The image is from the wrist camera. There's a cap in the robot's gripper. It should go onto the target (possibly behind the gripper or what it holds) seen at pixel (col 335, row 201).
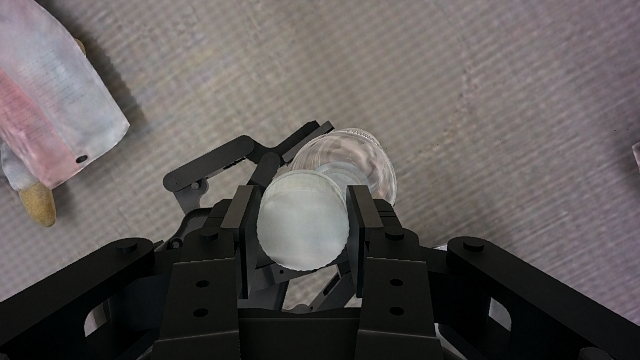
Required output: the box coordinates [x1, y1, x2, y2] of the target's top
[305, 172, 364, 230]

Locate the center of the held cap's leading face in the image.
(303, 211)

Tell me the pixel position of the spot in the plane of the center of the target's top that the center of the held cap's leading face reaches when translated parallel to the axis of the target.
(313, 195)

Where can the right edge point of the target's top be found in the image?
(364, 202)

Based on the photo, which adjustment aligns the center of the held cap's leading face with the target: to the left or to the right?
right

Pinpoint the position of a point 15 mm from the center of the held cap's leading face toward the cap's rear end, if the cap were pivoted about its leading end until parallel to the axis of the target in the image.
(297, 220)

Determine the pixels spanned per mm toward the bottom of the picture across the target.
2.3

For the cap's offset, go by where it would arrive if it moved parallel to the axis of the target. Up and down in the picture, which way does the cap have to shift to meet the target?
Down

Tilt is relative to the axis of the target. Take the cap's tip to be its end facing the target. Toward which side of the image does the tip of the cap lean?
Left

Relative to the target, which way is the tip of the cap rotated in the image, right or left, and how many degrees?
Left, 6 degrees

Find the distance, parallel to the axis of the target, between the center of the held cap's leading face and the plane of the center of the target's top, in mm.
Hard to tell when looking along the axis: probably 22 to 43 mm. A look from the side would help.

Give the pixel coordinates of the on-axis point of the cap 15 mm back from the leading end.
(302, 229)

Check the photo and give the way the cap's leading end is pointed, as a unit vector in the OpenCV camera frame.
[-0.01, -0.33, 0.94]

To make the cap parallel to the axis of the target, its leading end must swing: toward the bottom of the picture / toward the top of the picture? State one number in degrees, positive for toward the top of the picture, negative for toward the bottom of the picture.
-12

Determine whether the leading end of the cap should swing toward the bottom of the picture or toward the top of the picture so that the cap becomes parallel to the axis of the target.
down
